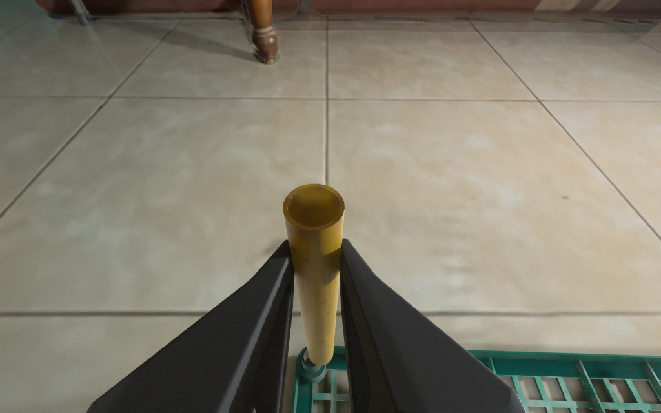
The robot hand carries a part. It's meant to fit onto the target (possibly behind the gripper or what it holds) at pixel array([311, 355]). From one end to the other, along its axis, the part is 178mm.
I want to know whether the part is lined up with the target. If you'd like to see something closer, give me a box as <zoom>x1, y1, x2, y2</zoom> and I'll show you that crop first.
<zoom>270, 290, 370, 390</zoom>
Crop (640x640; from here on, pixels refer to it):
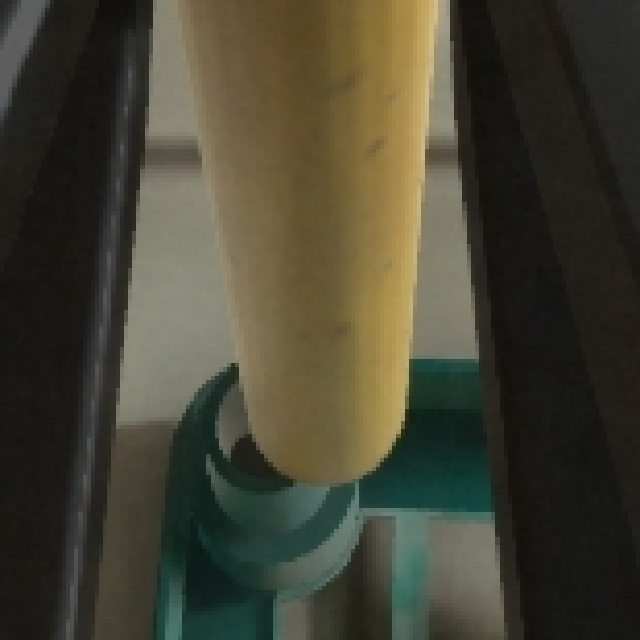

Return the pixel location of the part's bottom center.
(325, 398)

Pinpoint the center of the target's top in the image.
(264, 423)

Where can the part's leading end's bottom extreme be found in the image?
(324, 487)

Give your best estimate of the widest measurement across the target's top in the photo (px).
139

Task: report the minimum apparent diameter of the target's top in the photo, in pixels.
125

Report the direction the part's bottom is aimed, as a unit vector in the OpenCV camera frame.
[-0.01, 0.64, 0.76]

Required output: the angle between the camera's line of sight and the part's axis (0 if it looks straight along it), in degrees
14

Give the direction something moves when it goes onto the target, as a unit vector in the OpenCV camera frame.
[-0.01, 0.64, 0.77]

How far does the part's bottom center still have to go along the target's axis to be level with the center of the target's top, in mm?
Can't tell exactly when looking along the axis: roughly 0 to 15 mm. A look from the side would help.

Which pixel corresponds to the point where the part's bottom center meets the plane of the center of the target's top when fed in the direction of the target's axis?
(326, 403)

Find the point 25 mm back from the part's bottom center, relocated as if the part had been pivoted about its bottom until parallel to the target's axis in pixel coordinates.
(322, 341)

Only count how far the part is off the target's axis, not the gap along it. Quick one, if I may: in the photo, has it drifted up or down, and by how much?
Up, 2.3 mm
